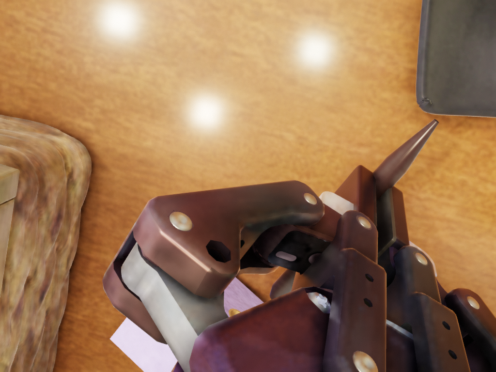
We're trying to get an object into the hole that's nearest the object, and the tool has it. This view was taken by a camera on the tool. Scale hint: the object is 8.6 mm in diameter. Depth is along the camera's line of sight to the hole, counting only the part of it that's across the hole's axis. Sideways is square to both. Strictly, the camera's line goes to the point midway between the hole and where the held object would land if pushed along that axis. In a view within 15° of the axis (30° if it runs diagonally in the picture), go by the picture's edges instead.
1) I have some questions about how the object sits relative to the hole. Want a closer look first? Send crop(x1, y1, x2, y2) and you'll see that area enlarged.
crop(210, 250, 310, 350)
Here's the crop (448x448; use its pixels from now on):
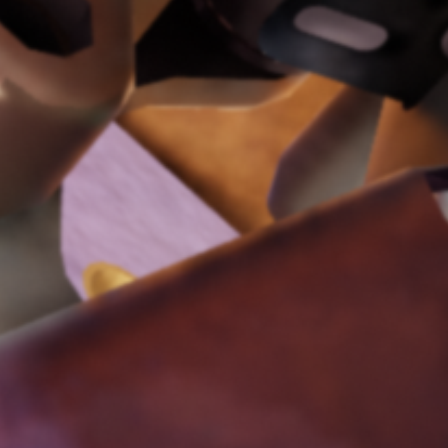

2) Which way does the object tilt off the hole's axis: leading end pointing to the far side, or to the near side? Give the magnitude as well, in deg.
far side, 15 deg

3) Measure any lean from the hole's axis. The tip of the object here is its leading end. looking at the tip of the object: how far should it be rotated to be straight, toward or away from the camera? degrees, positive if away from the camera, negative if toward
-15°

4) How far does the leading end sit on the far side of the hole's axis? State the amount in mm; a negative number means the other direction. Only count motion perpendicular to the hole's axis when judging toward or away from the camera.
4.6

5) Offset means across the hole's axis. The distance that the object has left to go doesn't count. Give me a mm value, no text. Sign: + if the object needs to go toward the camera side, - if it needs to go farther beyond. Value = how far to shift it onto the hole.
4.6
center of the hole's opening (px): (129, 306)
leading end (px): (289, 211)
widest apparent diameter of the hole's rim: 98 px
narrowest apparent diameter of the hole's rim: 46 px
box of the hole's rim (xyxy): [90, 268, 168, 345]
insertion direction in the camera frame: [-0.60, 0.75, 0.28]
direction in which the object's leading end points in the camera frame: [-0.51, 0.69, 0.52]
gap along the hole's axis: 16.9 mm
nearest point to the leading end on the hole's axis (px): (234, 187)
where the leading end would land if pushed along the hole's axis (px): (184, 328)
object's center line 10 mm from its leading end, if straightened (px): (353, 140)
